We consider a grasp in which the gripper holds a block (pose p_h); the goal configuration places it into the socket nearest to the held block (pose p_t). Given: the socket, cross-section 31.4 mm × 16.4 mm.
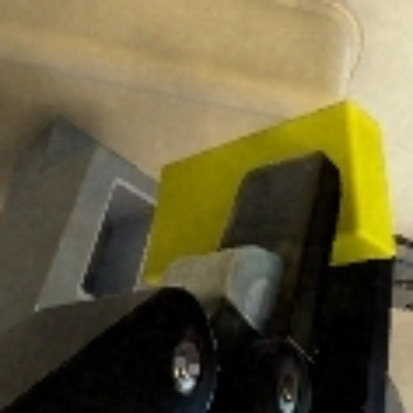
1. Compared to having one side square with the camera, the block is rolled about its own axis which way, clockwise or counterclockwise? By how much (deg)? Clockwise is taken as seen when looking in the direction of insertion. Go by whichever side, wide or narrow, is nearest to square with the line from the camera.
Clockwise, 28.6 degrees

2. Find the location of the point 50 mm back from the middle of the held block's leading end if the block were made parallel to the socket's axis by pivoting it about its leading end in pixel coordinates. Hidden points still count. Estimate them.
(326, 174)

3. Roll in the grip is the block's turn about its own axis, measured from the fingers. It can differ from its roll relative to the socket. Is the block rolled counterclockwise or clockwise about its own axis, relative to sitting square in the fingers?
Counterclockwise

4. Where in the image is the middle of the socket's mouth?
(121, 244)

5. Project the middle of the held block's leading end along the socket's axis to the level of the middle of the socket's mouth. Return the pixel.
(110, 249)

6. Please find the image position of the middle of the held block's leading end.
(171, 228)

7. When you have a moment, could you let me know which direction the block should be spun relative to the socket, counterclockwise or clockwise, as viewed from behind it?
Clockwise

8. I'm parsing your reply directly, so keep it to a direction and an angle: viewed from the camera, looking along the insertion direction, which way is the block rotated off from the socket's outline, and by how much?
counterclockwise 7.3°

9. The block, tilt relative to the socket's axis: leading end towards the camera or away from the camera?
Towards

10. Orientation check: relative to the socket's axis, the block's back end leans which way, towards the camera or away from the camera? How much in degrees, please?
Away, 3.2 degrees

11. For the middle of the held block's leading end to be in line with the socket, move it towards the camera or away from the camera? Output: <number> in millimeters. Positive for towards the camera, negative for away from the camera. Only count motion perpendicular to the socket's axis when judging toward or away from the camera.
-4.2

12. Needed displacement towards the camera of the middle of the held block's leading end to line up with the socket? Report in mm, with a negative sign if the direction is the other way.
-4.2

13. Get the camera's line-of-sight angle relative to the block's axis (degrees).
45.2 degrees

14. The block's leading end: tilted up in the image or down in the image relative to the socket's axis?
Up

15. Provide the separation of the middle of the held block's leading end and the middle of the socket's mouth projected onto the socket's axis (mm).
26.5 mm
